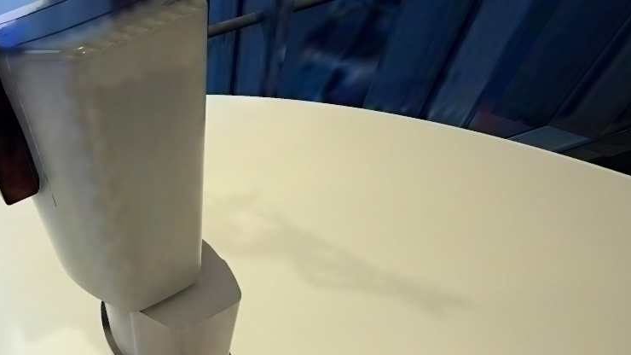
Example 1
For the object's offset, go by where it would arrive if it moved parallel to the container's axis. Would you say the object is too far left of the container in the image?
Yes
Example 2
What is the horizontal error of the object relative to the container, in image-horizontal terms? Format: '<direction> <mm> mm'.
left 9.0 mm
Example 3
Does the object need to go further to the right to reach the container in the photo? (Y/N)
Y
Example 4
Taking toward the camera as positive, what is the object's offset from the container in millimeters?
-6.7 mm
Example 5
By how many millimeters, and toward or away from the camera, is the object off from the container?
6.7 mm away from the camera.
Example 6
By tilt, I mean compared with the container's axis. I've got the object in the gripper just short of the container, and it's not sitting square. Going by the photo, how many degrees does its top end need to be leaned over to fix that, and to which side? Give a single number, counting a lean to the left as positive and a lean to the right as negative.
-3°
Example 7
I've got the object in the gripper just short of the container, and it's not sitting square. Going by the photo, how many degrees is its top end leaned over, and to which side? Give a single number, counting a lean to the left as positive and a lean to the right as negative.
3°
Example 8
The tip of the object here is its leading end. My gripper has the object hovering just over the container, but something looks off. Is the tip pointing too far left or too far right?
Too far right.
